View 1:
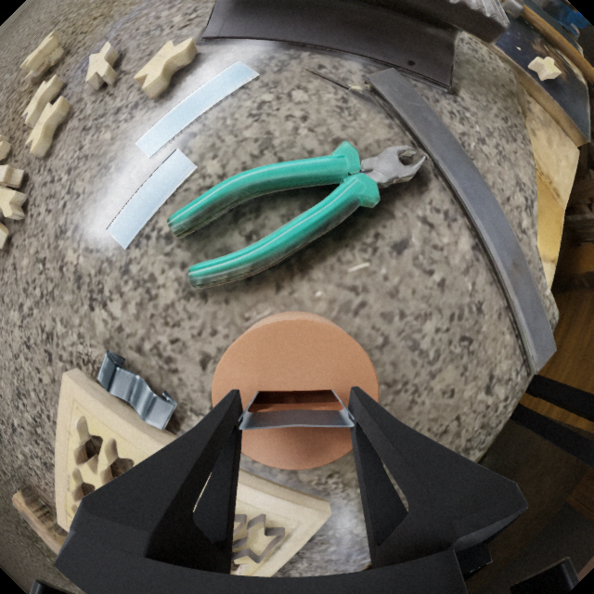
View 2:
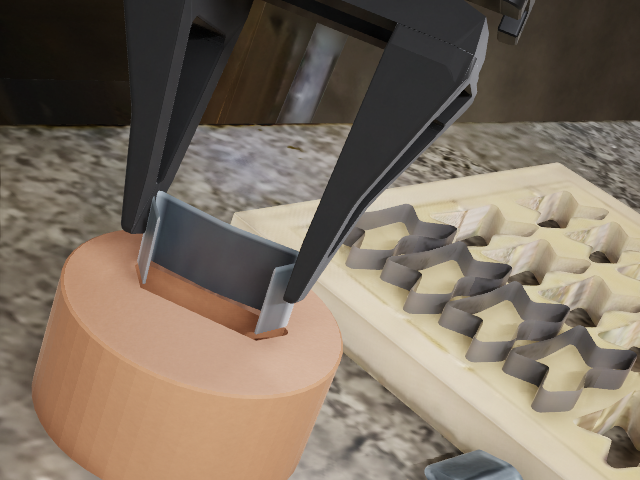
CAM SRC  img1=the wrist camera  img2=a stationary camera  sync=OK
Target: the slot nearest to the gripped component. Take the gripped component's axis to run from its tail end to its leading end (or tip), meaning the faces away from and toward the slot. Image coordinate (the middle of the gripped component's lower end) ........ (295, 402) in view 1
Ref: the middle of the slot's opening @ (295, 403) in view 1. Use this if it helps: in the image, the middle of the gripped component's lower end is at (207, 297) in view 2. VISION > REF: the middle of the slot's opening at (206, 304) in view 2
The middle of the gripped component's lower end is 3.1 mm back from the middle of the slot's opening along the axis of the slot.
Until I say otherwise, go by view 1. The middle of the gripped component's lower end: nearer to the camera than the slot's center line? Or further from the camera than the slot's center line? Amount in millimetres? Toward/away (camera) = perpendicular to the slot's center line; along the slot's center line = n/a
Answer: 2 mm nearer
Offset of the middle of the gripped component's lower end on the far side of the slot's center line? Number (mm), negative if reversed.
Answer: -2
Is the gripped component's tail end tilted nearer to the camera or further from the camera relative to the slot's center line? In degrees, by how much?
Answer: 9° nearer
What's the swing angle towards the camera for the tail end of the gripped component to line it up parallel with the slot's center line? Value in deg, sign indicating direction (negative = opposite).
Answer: -9
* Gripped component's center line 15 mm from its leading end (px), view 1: (295, 411)
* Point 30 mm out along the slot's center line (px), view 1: (295, 434)
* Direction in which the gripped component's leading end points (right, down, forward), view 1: [-0.02, 0.13, 0.99]
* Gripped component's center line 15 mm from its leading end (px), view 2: (218, 256)
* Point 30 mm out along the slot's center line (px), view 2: (236, 214)
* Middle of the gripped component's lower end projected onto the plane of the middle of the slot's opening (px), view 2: (203, 307)
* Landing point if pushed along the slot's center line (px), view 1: (295, 399)
